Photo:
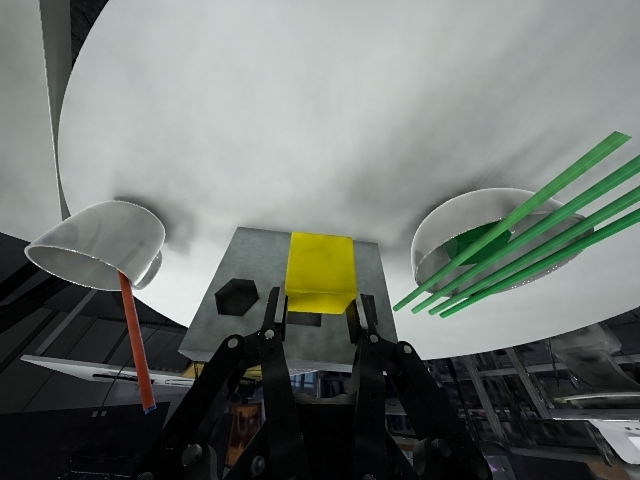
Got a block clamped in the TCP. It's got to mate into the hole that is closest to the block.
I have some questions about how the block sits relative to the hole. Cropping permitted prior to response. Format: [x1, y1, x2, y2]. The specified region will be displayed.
[210, 200, 380, 370]
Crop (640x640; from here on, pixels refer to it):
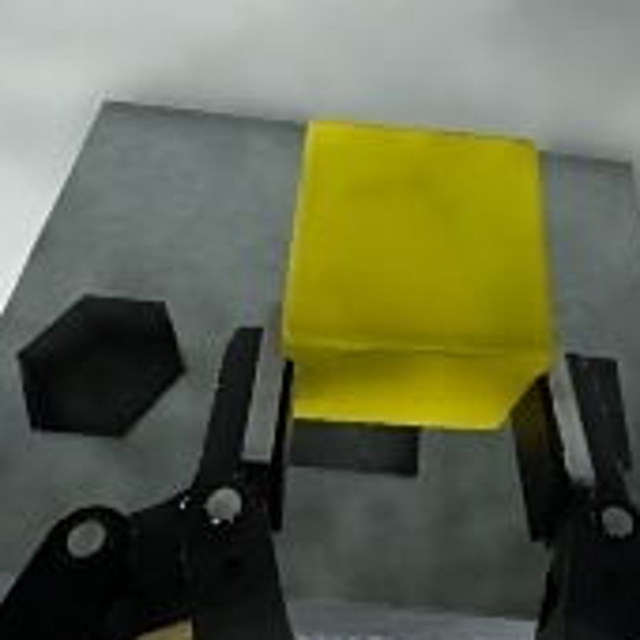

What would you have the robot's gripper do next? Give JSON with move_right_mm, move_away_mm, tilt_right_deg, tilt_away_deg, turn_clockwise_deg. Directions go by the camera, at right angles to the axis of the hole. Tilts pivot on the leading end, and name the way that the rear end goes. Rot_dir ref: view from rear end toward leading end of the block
{"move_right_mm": -12.5, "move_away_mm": 6.3, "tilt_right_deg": -1, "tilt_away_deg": 7, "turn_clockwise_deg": 2}

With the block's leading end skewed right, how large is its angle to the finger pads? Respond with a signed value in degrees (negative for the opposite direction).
0

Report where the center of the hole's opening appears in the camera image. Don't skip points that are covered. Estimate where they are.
(340, 384)

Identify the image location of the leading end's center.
(395, 323)

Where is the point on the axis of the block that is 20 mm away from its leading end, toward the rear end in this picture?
(404, 289)

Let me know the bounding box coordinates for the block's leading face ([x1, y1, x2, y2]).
[283, 228, 496, 431]

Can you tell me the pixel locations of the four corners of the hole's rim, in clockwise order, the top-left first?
(272, 303), (424, 319), (418, 478), (240, 462)

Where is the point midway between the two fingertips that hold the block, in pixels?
(406, 330)

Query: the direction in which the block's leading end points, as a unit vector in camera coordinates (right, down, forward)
[-0.12, 0.57, 0.81]

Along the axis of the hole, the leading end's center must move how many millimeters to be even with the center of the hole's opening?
Unclear from this far: roughly 40 to 65 mm. A closer look would help.

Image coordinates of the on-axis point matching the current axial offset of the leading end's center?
(350, 294)

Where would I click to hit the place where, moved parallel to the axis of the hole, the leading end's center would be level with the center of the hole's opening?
(377, 410)
